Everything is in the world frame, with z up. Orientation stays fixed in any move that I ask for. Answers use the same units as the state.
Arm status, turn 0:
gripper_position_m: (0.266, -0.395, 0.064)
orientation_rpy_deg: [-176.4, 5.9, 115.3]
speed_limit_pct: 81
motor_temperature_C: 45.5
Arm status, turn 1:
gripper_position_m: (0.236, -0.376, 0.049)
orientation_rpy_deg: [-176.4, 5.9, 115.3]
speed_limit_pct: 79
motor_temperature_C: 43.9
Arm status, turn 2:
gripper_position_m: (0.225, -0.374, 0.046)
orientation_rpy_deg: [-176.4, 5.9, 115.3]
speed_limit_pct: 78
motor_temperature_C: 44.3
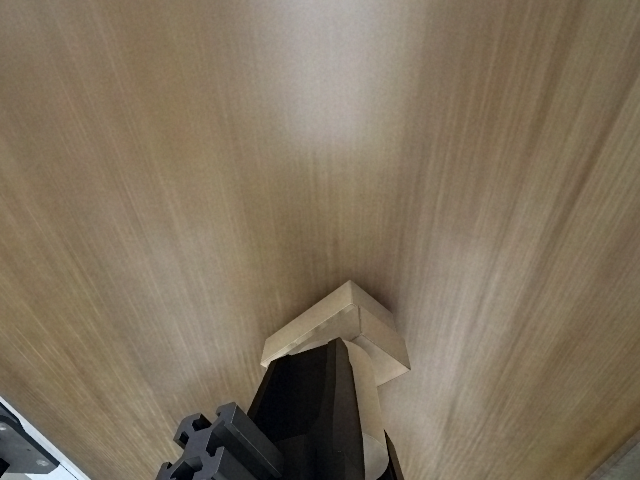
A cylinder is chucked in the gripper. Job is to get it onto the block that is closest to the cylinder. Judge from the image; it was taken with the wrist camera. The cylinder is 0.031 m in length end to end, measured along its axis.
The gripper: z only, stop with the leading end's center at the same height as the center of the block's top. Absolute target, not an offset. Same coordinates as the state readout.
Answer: (0.225, -0.374, 0.039)
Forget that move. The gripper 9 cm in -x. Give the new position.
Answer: (0.135, -0.374, 0.046)
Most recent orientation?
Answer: [-176.4, 5.9, 115.3]
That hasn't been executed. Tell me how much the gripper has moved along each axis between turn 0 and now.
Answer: (-0.041, 0.021, -0.018)
